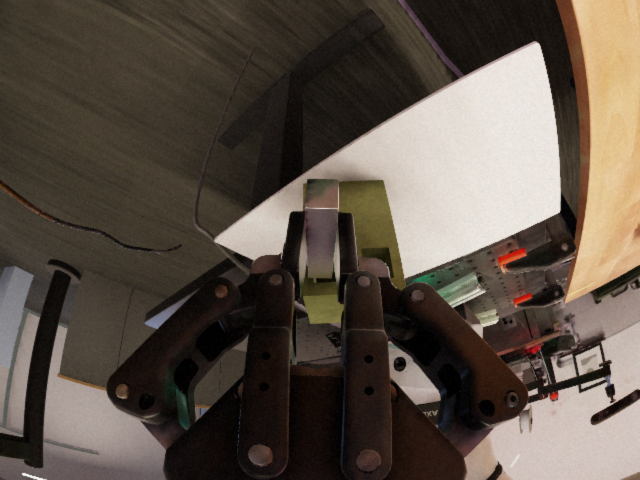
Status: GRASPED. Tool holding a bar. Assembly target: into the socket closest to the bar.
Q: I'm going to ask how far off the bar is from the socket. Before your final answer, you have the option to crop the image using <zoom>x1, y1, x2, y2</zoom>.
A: <zoom>250, 180, 390, 320</zoom>
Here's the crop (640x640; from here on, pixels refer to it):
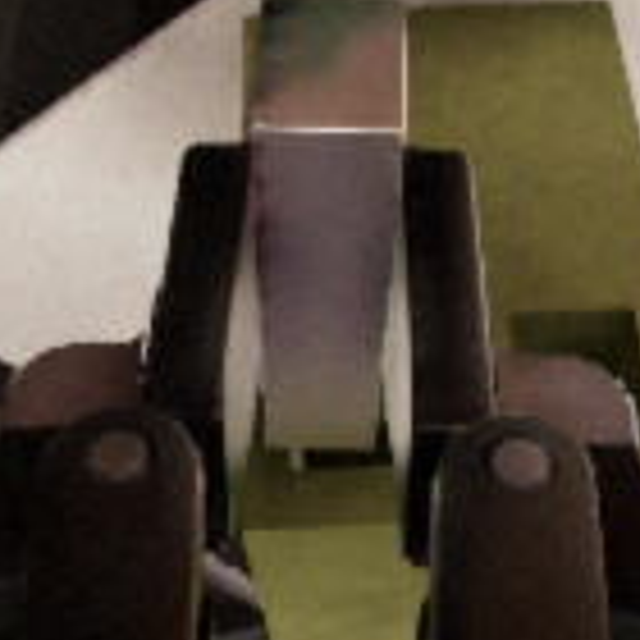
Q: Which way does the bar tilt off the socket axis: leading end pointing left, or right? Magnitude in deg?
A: Left, 3.3°
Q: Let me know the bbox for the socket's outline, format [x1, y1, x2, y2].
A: [287, 318, 428, 470]
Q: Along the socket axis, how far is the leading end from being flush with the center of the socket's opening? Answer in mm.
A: 3.5 mm
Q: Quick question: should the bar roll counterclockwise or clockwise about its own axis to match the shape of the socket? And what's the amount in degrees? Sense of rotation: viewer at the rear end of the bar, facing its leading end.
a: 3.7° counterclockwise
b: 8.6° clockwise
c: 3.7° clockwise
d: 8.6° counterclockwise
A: a
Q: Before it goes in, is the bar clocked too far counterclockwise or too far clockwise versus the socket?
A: clockwise
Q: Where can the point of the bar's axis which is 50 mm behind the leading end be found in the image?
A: [327, 120]
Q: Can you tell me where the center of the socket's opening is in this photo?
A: [356, 392]
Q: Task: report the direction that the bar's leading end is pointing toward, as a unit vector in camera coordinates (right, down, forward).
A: [-0.01, 0.56, 0.83]
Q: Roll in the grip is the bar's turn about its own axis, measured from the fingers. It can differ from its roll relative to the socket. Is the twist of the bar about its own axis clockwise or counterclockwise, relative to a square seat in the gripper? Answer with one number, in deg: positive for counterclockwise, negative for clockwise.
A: -0.9
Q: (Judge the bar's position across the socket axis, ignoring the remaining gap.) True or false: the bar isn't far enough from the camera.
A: True
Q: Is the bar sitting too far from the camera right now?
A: No
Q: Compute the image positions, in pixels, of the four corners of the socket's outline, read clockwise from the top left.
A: [287, 325], [417, 318], [428, 463], [290, 470]
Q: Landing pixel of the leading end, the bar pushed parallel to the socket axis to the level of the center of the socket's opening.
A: [323, 403]
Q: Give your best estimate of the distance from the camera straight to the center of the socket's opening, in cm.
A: 16.2 cm
